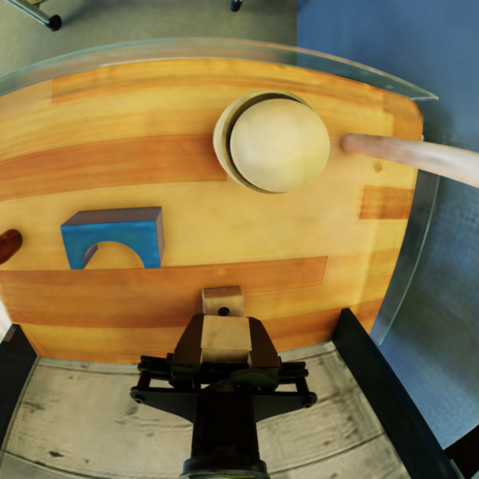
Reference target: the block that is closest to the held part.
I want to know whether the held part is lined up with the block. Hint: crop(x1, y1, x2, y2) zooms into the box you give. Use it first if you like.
crop(170, 280, 290, 400)
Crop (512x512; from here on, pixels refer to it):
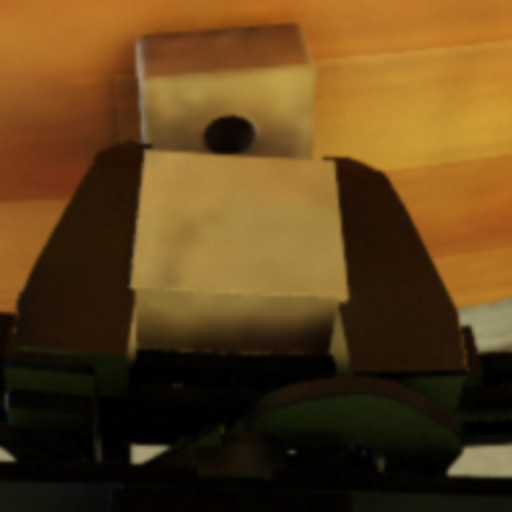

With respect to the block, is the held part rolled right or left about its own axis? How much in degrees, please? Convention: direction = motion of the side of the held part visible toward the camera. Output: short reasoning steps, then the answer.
Across its leading end, its midline runs from (143, 213) to (324, 223)
Matched to the block, that would run from (144, 218) to (324, 218)
So it's rolled about 4° right
=> Right, 4°

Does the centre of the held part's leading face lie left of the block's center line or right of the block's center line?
Left

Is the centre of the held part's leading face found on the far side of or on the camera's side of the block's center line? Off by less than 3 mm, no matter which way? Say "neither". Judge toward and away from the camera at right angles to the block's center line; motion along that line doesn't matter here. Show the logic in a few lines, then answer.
Leading end at (234, 219), block at (230, 139)
Gap along the axis ≈ 17.1 mm
Pushed straight on, it lands at (221, 151)
Its miss has a component of 10.0 px away from the camera
Scale that way ≈ 4.22 px/mm
Offset = 10.0 / 4.22 = 2.4 mm
=> neither

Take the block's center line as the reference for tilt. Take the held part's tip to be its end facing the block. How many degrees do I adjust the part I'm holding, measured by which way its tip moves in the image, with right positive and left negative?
-8°
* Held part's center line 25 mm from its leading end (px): (233, 337)
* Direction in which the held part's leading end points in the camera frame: [-0.04, -0.41, 0.91]
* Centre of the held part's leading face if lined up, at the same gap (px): (244, 207)
